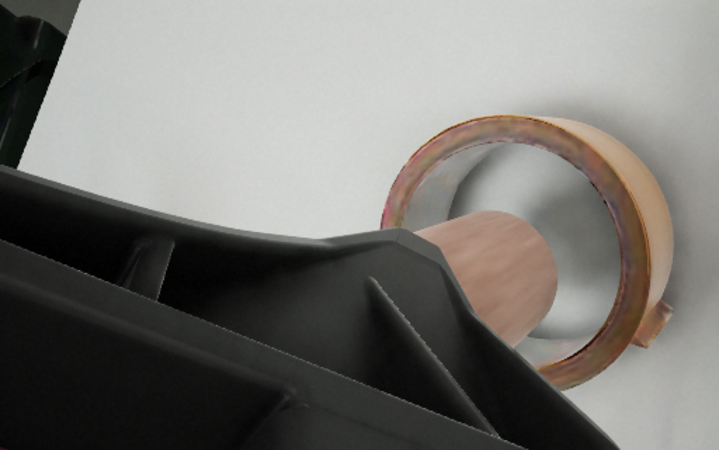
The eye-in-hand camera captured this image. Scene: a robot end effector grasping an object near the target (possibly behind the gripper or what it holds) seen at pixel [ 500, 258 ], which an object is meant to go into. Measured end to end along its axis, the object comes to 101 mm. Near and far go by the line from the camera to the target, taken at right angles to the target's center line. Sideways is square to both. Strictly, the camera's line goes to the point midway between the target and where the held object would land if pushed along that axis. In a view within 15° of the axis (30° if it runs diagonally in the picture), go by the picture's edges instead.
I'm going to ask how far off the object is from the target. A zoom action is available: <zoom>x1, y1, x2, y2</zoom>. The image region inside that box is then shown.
<zoom>279, 10, 719, 450</zoom>
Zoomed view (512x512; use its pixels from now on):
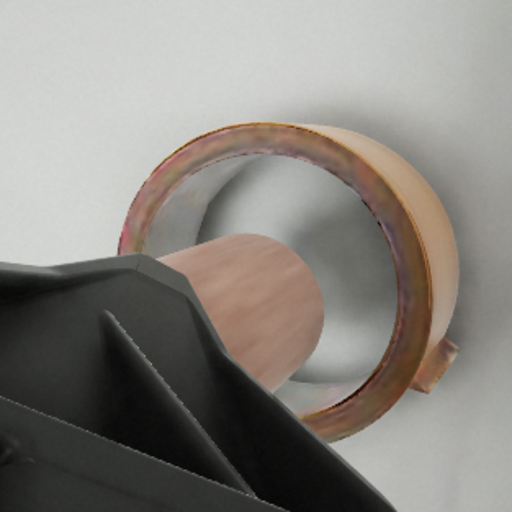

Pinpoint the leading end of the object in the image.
(248, 307)

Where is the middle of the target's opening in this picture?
(257, 289)

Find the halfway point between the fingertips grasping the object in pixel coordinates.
(91, 344)

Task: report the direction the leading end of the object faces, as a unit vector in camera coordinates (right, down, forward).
[0.53, -0.14, 0.84]

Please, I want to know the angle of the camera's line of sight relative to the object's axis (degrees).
24°

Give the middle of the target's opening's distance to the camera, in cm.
21.7 cm

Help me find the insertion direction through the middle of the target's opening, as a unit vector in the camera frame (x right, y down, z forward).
[0.55, -0.12, 0.83]

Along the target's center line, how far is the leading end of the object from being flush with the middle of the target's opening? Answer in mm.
3.0 mm

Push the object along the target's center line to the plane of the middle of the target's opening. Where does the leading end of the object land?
(252, 305)

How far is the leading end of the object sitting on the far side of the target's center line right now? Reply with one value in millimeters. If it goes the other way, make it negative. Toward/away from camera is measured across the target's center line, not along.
3.7

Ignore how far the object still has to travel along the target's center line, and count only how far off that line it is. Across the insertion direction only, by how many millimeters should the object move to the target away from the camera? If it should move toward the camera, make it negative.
-3.7 mm

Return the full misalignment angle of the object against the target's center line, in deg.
1°

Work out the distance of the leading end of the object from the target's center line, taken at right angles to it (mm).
5.0 mm
